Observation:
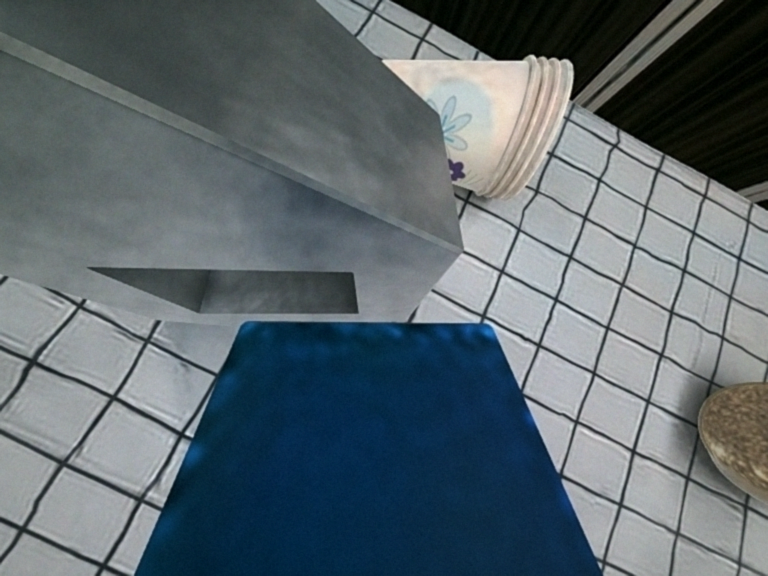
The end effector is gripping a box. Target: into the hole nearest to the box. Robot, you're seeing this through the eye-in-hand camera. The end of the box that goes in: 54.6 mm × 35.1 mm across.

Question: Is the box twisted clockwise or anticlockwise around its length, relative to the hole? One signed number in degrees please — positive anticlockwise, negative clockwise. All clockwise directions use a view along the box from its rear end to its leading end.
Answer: -0.5
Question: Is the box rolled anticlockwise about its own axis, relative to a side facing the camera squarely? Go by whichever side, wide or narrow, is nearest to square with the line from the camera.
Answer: no
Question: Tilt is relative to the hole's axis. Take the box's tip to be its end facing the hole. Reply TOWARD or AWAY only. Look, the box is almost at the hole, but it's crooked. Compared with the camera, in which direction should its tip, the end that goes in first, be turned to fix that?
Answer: TOWARD
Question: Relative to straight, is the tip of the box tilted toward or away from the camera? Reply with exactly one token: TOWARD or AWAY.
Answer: AWAY
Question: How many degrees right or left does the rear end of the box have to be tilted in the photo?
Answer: 4.0° right.
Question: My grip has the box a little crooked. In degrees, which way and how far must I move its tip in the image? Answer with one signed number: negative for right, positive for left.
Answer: 4.0°
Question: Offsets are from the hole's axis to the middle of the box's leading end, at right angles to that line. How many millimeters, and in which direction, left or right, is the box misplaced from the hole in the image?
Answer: 31 mm, right
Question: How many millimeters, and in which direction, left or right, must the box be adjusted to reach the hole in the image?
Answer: 31 mm, left
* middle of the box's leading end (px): (371, 355)
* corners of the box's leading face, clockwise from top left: (242, 317), (494, 318), (447, 378), (281, 382)
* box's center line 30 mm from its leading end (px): (376, 510)
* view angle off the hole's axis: 72.4 degrees
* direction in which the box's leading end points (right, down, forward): [-0.06, -0.73, 0.68]
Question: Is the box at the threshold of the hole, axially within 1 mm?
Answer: no
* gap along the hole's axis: 17 mm
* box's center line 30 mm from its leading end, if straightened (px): (373, 495)
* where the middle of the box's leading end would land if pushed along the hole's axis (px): (371, 296)
